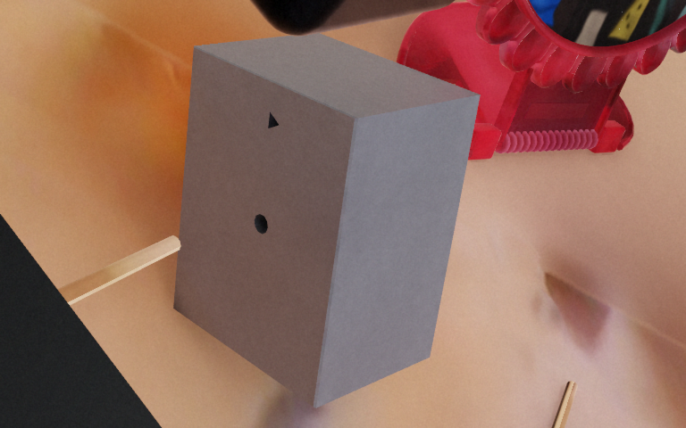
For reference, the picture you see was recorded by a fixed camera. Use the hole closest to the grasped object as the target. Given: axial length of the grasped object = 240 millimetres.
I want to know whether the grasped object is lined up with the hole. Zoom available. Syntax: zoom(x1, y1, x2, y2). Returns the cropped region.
zoom(50, 70, 350, 370)
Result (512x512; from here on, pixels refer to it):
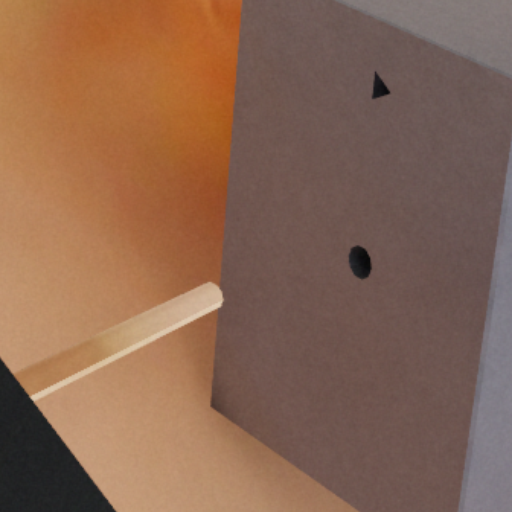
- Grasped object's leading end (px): (211, 295)
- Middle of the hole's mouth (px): (359, 262)
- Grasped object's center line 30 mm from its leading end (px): (61, 368)
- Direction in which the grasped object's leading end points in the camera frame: [0.50, -0.29, 0.82]
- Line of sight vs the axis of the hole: 51.3°
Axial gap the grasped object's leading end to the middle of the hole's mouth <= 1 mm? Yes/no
No
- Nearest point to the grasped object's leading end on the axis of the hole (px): (224, 298)
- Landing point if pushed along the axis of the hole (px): (347, 259)
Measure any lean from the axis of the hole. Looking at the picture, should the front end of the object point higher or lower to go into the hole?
lower
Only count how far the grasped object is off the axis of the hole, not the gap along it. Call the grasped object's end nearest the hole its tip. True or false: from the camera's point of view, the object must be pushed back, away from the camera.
False
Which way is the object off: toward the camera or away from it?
Away from the camera, 2.8 mm.
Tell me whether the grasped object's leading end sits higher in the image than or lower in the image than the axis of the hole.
Higher
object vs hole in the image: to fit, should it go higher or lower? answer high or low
low
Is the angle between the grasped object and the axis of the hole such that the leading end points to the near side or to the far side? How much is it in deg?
Far side, 12.5°
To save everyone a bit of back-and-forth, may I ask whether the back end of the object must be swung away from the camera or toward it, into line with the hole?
Away
